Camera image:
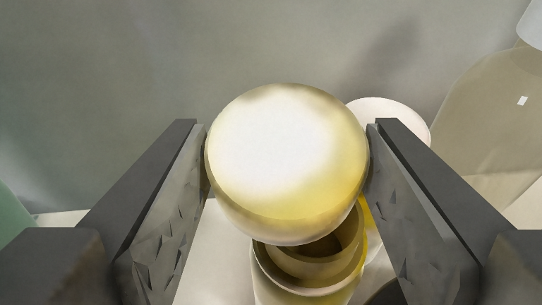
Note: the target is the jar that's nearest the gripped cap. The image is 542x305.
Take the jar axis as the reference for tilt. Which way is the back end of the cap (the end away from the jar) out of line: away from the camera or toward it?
Toward it

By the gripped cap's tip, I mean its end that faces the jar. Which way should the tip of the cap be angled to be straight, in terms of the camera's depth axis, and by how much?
Toward the camera, 12°

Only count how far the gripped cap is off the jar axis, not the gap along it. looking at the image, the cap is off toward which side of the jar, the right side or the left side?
the left side

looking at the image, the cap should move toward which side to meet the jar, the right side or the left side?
the right side

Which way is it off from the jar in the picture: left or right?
Left
